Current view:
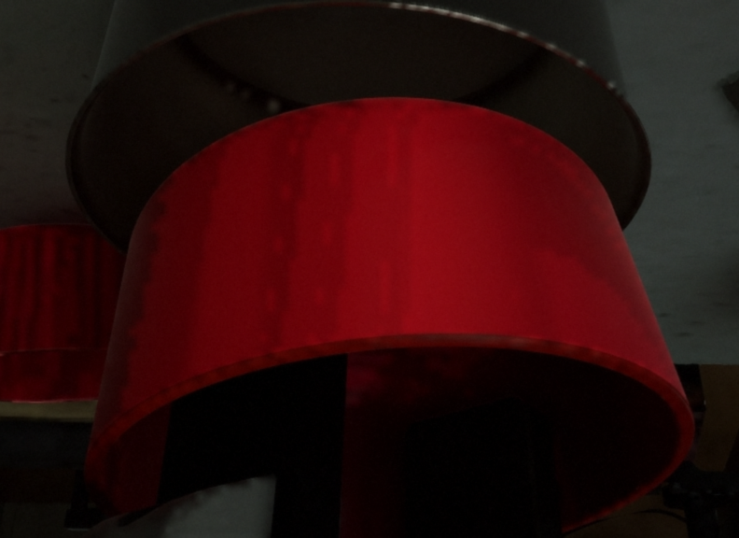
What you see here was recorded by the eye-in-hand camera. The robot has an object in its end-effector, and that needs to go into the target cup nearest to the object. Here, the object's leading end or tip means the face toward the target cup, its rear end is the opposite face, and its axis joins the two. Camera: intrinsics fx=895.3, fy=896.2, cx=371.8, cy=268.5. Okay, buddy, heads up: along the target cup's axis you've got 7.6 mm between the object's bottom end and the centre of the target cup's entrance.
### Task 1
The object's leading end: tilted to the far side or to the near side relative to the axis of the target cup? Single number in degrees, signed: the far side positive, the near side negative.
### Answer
8.1
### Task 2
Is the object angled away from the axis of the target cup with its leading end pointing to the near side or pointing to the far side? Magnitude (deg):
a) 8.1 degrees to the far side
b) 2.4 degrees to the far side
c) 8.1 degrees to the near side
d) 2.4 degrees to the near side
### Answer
a
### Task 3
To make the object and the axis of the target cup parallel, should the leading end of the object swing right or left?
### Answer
Right
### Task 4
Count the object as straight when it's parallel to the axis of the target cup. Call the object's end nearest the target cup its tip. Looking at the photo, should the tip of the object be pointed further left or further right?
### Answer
It should be pointed further right.
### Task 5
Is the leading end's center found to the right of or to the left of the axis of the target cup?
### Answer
Right
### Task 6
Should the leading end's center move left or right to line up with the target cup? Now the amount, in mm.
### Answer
Left, 1 mm
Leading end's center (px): (371, 249)
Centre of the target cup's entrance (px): (365, 206)
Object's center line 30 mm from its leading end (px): (388, 440)
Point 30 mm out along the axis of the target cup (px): (365, 396)
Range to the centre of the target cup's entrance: 13.6 cm
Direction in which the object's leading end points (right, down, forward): [-0.07, -0.83, 0.56]
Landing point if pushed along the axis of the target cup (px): (371, 204)
